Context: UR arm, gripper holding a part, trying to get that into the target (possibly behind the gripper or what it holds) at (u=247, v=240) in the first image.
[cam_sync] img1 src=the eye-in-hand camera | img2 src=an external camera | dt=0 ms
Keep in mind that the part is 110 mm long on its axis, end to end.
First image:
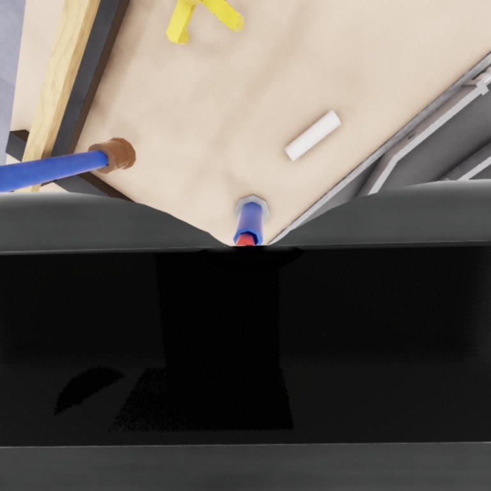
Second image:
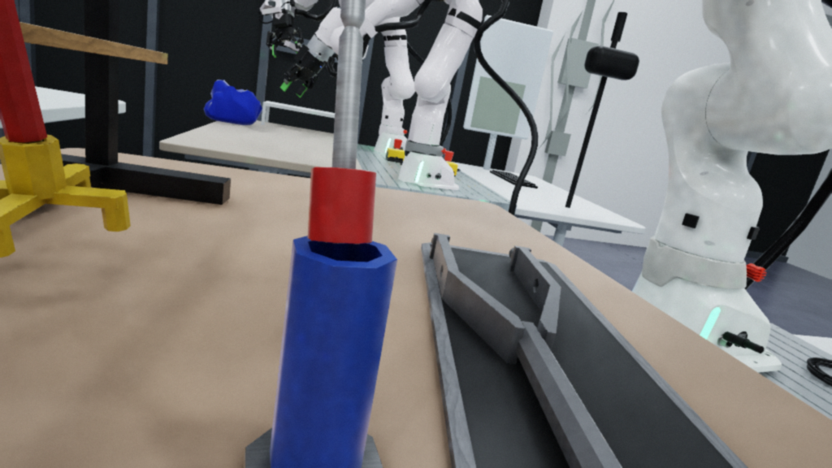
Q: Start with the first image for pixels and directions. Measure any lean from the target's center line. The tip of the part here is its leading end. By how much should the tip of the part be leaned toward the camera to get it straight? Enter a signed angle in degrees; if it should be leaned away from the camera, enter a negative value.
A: 13°

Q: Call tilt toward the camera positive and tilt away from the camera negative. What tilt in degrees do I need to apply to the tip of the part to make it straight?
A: +13°

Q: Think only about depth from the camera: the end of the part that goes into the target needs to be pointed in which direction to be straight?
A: Toward the camera

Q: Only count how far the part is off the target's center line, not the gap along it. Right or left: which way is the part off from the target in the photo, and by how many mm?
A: Left, 3 mm

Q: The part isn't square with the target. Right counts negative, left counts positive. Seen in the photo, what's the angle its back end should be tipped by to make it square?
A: 3°

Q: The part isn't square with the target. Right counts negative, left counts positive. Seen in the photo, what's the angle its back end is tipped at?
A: -3°

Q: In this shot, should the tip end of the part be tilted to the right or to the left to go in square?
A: It should be tilted to the right.
